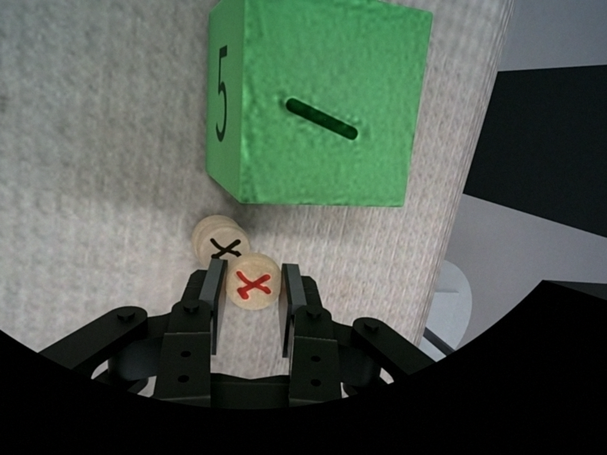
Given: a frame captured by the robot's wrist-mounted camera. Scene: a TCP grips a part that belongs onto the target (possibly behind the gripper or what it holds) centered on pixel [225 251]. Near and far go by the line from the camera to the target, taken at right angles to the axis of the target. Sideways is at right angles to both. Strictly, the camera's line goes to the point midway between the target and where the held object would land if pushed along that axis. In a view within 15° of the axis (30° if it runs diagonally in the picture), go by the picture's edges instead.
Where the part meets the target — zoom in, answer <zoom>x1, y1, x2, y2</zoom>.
<zoom>140, 160, 310, 330</zoom>
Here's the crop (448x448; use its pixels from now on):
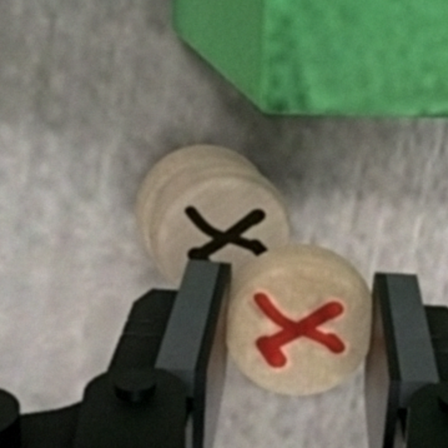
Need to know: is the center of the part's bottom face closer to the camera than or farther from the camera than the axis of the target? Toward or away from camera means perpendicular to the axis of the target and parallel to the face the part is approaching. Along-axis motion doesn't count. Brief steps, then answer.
Leading end at (300, 305), target at (226, 241)
Gap along the axis ≈ 13.8 mm
Pushed straight on, it lands at (281, 275)
Its miss has a component of 57.3 px farther from the camera
Scale that way ≈ 5.17 px/mm
Offset = 57.3 / 5.17 = 11.1 mm
So: farther
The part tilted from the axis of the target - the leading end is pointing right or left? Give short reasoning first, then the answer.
Leading end at (300, 305)
10 mm back along its center line: (298, 333)
If it were straight, that would be at (315, 330)
The difference has a component of 16.2 px left
At about 6.35 px/mm, that's 16.2 / 6.35 = 2.6 mm
Its tail end leans asin(2.6 / 10) = 15° that way, so its leading end points right
So: right
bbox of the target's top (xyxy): [158, 177, 291, 304]
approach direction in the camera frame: [-0.35, -0.29, 0.89]
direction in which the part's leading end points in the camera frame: [-0.09, -0.33, 0.94]
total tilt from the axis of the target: 16°
